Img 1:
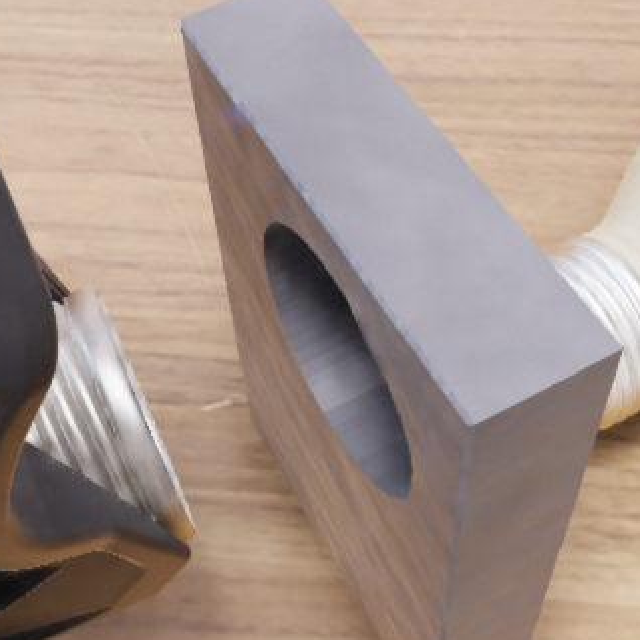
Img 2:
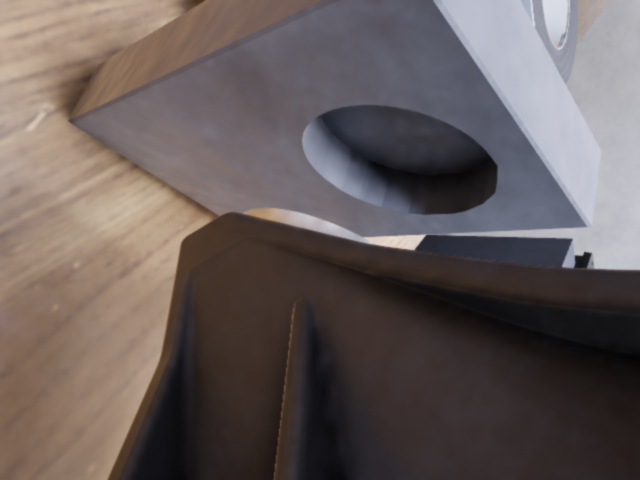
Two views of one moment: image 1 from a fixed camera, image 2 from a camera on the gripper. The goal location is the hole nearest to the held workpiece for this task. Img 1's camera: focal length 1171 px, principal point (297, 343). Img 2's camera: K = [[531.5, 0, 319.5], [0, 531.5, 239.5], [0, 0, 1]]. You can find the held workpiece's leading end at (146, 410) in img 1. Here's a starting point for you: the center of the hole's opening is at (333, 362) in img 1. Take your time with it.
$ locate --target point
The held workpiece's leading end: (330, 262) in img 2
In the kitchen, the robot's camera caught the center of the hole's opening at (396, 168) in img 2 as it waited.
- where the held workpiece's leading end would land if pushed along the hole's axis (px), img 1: (307, 333)
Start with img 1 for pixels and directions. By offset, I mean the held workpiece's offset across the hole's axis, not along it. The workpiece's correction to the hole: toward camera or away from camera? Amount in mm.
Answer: Toward camera, 6.9 mm.
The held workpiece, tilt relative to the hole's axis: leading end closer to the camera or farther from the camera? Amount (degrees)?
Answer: 6° closer
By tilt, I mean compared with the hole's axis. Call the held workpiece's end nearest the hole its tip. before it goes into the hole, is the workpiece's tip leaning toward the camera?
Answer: yes
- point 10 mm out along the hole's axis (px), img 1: (272, 391)
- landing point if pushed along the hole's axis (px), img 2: (364, 149)
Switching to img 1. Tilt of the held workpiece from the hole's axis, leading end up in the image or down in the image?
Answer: down
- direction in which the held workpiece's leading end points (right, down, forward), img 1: [0.92, -0.38, 0.11]
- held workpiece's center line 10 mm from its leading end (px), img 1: (82, 437)
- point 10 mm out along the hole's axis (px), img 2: (385, 207)
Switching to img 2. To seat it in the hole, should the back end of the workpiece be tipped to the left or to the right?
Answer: right
